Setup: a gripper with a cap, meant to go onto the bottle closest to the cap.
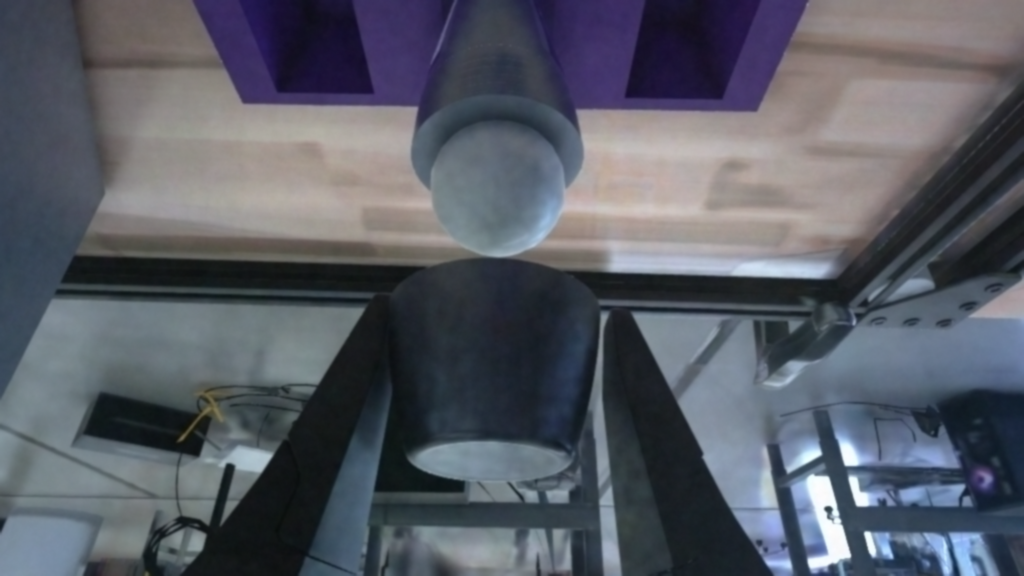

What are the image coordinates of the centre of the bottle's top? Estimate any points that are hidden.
(496, 243)
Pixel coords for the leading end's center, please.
(494, 316)
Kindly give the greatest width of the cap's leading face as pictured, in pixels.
212 px
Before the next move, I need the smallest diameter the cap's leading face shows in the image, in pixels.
103 px
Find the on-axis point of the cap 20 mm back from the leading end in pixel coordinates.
(491, 405)
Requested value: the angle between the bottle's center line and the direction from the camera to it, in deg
54 degrees
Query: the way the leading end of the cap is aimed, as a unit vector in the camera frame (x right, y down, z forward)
[0.02, -0.85, 0.52]
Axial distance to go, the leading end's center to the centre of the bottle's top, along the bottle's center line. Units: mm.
20.6 mm
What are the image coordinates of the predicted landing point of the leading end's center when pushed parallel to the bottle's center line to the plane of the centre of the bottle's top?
(497, 239)
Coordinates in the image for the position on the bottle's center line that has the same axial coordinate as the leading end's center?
(493, 319)
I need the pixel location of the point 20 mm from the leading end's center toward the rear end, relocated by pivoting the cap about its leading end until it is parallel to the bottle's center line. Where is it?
(491, 405)
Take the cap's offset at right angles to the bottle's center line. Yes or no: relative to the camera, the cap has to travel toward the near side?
No
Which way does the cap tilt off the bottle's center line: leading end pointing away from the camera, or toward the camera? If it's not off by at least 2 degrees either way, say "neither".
neither
